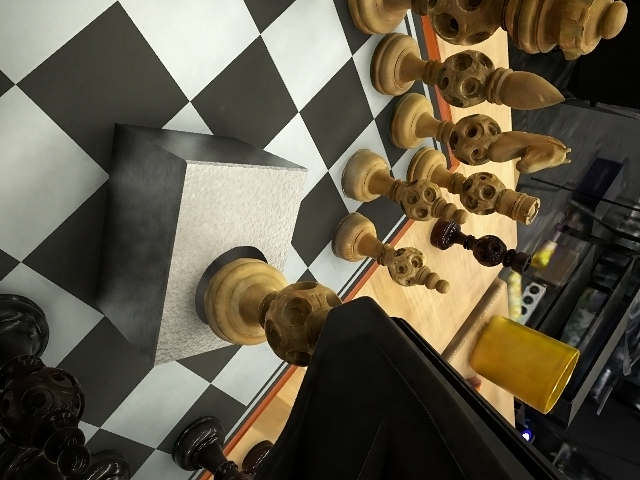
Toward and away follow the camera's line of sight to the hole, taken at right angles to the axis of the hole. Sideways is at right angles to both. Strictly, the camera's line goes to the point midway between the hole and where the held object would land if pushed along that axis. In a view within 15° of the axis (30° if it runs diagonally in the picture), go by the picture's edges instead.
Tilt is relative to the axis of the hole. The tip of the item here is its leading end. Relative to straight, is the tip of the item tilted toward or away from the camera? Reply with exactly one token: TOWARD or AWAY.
AWAY

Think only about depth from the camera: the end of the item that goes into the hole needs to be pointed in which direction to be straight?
Toward the camera

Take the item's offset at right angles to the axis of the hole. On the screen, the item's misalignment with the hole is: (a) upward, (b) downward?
(b) downward

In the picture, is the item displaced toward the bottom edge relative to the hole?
Yes

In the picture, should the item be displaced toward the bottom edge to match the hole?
No

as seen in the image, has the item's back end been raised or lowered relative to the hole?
it's been raised.

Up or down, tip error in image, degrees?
Down 8°

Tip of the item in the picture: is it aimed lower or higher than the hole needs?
lower
